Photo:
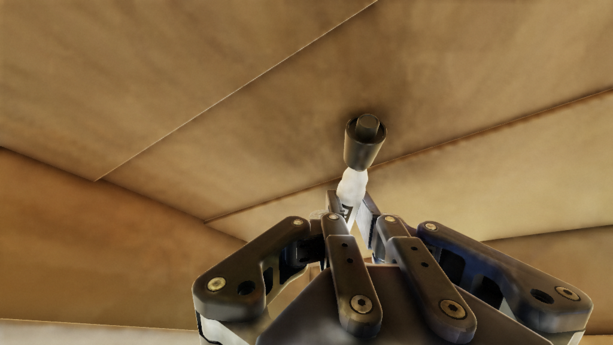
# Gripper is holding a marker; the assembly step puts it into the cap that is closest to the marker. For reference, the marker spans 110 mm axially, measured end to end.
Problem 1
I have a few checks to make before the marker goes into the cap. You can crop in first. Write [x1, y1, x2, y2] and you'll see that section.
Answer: [300, 130, 400, 230]
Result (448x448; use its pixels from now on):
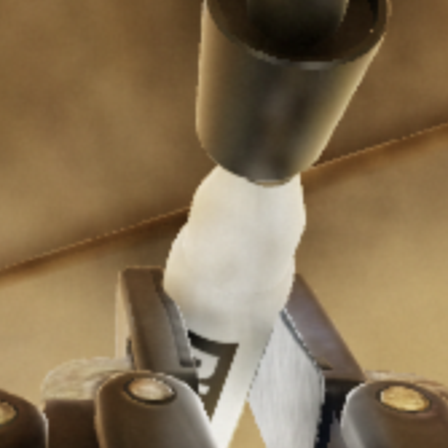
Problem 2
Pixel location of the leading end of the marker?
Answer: [265, 161]
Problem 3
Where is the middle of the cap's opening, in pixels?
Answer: [259, 129]
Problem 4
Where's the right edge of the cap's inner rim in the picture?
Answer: [320, 146]
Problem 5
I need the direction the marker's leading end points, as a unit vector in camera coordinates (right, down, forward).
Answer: [0.04, -0.62, -0.78]
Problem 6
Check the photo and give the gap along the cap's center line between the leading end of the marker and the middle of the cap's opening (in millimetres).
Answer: 3
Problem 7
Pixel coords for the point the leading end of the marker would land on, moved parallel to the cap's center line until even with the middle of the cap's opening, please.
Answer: [270, 144]
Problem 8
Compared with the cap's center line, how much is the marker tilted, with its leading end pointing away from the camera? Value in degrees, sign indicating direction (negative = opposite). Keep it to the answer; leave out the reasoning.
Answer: +4
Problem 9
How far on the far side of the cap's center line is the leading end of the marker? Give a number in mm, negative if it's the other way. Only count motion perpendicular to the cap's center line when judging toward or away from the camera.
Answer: -2
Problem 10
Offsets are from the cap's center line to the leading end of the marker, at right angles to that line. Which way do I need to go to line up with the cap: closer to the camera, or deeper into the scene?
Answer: Deeper into the scene.
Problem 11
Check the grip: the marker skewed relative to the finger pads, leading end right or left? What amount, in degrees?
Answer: 0°
